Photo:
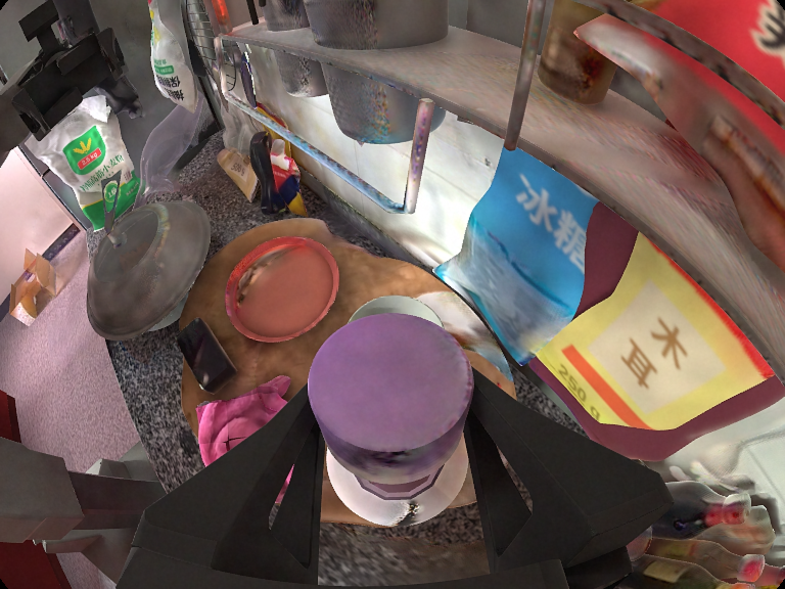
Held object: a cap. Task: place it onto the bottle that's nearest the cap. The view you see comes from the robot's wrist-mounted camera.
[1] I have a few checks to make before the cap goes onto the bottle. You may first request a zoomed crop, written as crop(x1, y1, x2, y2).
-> crop(280, 310, 510, 540)
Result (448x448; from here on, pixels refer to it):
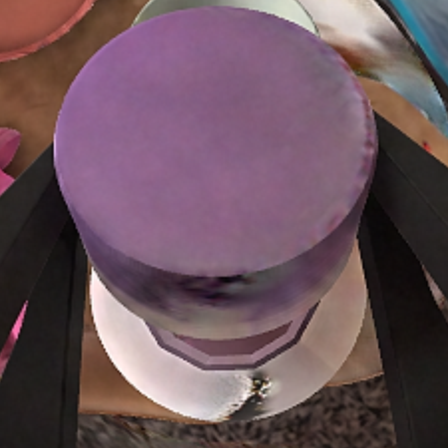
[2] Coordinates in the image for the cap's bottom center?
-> [218, 206]
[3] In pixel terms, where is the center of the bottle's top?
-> [226, 280]
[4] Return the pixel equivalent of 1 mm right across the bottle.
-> 4.5
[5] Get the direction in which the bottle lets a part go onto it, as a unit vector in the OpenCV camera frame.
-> [0.03, 0.49, 0.87]
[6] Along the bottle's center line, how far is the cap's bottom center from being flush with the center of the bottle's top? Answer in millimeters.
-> Can't tell exactly when looking along the axis: probably 22 to 38 mm. A look from the side would settle it.
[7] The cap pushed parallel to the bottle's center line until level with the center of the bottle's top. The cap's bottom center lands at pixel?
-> [223, 228]
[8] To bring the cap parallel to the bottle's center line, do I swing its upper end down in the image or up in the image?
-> down
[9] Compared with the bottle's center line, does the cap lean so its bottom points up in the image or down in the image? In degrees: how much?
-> down, 16°
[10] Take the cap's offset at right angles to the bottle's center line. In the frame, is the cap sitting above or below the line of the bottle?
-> Above
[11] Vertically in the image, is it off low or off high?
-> High
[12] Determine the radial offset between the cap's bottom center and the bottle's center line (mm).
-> 12.1 mm
